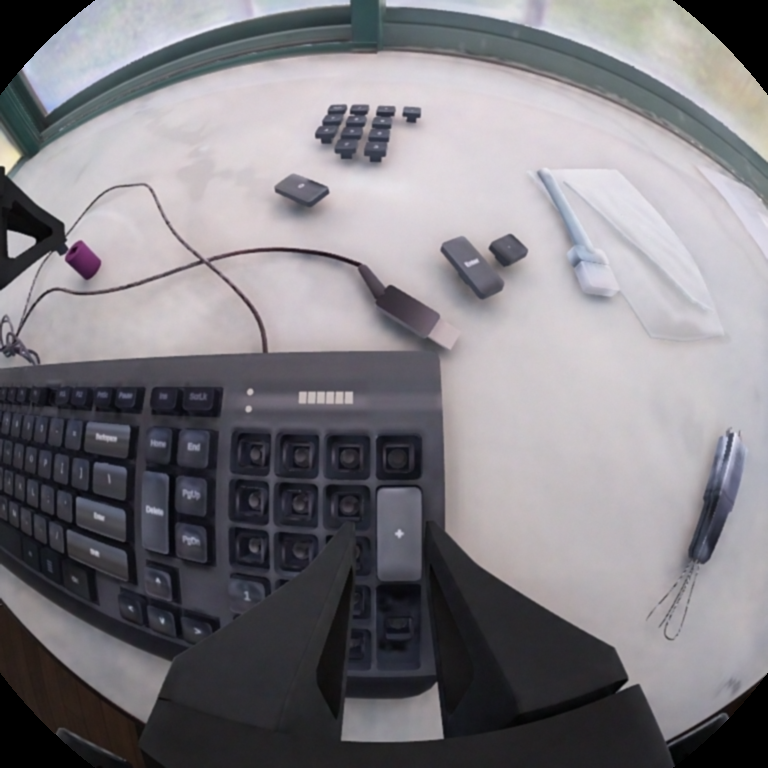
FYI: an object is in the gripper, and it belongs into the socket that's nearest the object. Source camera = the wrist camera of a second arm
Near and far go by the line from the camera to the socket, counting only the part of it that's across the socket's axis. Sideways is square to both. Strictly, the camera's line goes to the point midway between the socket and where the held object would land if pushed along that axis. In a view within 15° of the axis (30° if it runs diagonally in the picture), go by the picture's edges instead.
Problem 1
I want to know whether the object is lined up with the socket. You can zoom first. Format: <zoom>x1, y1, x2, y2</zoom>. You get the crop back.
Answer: <zoom>20, 190, 120, 290</zoom>
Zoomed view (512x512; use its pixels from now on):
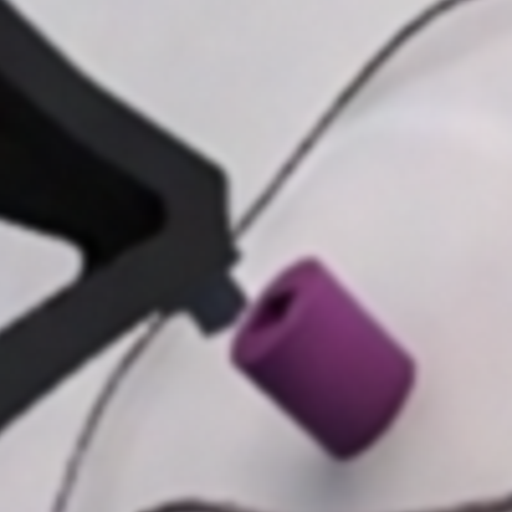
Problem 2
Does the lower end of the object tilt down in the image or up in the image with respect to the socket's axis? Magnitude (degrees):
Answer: down, 7°
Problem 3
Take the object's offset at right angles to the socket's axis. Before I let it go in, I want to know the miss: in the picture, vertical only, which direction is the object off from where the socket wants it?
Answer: Down
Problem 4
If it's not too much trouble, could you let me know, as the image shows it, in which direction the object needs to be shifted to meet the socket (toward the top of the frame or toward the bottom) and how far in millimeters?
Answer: Toward the top of the frame, 6 mm
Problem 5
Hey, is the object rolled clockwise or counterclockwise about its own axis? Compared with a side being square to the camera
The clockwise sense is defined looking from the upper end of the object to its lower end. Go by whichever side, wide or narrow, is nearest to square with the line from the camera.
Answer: counterclockwise
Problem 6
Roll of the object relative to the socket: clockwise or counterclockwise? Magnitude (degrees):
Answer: Can't tell exactly from this view: probably between 25° clockwise and 16° counterclockwise. I'd look again from closer, or from another side.
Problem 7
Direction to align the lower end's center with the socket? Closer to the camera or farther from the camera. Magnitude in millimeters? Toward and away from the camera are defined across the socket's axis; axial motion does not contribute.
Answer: Can't tell exactly from this view: somewhere between 6 mm closer and 4 mm farther. I'd look again from closer, or from another side.
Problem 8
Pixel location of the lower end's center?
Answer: [228, 320]
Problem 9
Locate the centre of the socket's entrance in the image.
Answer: [274, 310]
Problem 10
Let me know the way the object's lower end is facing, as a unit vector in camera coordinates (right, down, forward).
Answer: [0.01, 0.46, 0.89]
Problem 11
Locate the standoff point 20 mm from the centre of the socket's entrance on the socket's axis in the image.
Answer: [196, 230]
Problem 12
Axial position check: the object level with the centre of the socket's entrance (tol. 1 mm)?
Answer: no
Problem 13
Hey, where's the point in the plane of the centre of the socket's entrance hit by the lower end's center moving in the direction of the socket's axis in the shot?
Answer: [247, 338]
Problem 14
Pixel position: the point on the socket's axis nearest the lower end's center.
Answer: [255, 291]
